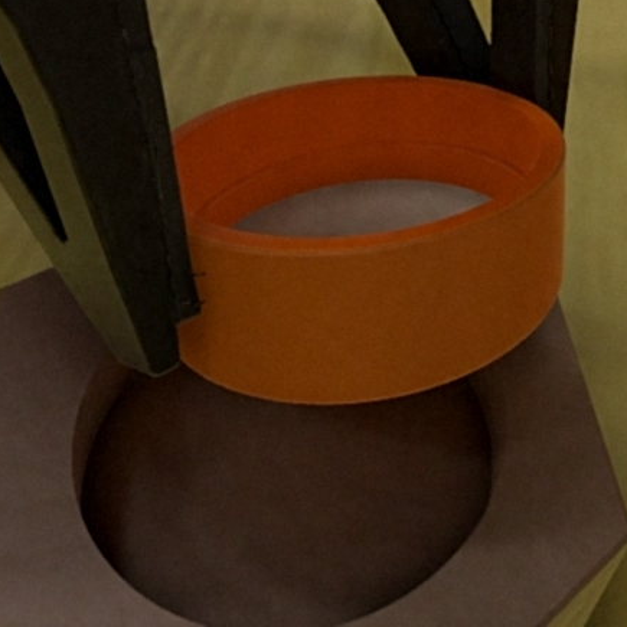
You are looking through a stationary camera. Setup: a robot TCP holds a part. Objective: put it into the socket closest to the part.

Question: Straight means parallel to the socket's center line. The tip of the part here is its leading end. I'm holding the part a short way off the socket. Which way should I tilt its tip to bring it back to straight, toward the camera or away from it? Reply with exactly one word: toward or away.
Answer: away
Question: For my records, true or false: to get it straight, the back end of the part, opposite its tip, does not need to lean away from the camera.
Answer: True
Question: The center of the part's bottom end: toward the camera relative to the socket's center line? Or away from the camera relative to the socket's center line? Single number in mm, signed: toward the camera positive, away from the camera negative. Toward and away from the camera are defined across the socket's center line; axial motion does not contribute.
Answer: -12.1
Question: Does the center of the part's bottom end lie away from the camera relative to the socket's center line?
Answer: yes
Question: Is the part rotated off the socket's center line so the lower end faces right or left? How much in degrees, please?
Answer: right, 10°
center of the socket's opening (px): (305, 405)
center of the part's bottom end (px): (369, 276)
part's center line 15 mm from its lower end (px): (361, 170)
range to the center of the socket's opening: 11.9 cm
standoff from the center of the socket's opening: 10.5 mm
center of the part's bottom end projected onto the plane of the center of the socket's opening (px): (362, 327)
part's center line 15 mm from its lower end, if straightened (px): (382, 193)
